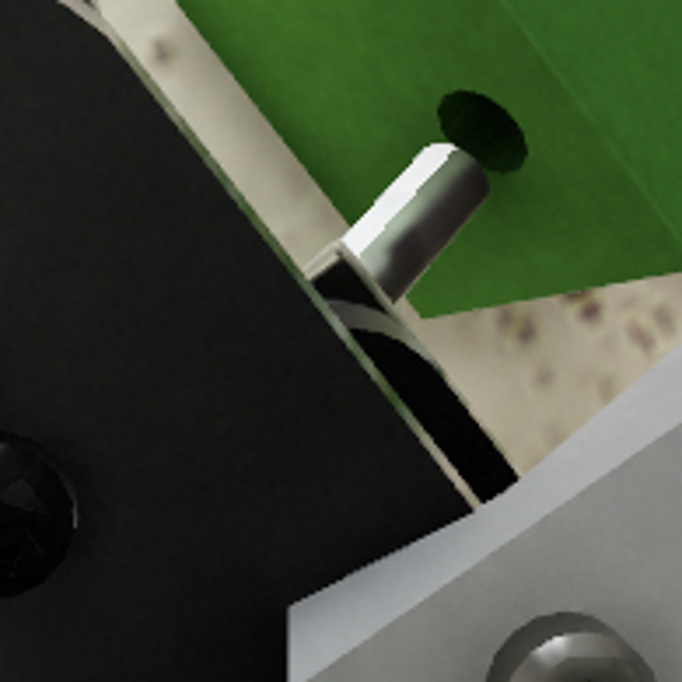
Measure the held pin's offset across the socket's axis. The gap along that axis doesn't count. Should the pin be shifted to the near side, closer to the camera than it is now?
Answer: Yes
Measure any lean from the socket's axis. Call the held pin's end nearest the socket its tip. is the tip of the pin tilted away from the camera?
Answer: yes
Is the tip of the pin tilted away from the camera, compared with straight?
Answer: Yes
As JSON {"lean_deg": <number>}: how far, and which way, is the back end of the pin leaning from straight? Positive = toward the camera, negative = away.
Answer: {"lean_deg": 4}
